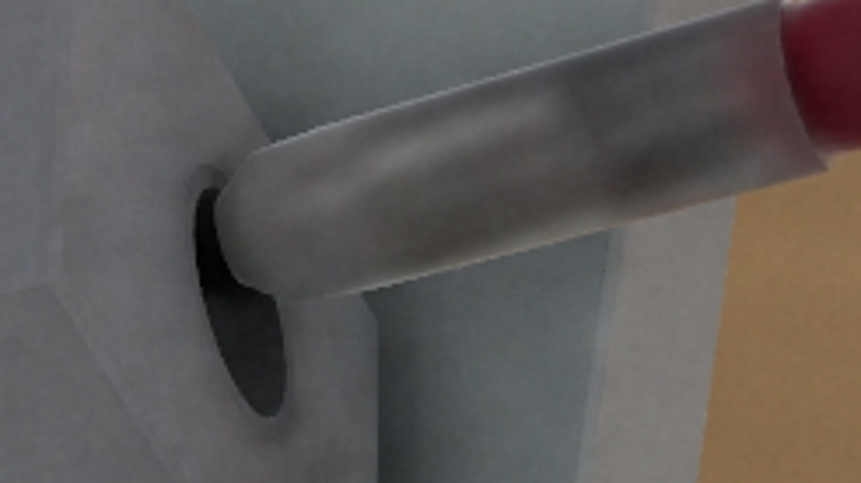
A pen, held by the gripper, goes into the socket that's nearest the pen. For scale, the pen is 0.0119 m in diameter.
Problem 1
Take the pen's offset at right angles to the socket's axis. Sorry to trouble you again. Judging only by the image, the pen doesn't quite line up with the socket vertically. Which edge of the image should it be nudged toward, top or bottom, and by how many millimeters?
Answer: Bottom, 4.1 mm

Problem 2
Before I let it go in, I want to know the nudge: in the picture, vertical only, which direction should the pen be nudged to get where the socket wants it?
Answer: Down

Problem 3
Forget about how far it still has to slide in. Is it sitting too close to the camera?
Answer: Yes

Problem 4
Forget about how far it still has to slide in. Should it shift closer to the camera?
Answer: No
